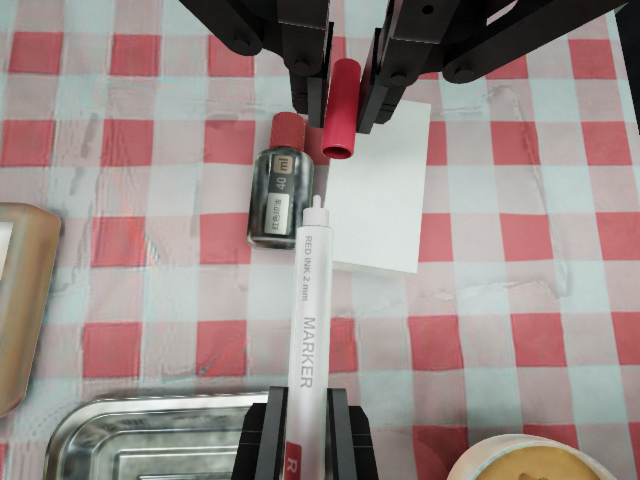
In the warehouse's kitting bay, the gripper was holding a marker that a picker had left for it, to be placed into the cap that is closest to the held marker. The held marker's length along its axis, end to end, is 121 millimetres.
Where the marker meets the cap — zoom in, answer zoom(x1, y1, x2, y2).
zoom(220, 110, 410, 300)
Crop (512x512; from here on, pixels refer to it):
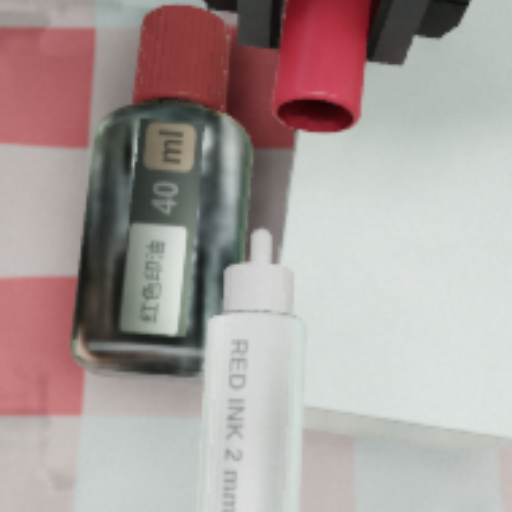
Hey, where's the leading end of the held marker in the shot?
[261, 228]
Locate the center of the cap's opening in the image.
[315, 116]
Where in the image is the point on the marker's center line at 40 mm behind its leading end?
[248, 495]
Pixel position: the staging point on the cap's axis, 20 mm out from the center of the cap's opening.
[300, 239]
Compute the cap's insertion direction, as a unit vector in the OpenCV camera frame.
[0.12, -0.98, 0.17]
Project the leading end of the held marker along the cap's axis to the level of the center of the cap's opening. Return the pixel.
[277, 111]
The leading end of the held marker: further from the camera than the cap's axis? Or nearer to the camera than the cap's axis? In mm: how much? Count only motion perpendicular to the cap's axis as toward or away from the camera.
0 mm
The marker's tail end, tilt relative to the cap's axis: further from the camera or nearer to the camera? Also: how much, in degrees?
nearer, 1°
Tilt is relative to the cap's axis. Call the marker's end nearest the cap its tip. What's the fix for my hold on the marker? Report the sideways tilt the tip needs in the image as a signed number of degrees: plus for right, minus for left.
4°
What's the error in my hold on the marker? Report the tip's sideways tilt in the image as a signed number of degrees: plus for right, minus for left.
-4°
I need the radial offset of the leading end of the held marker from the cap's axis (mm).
6 mm
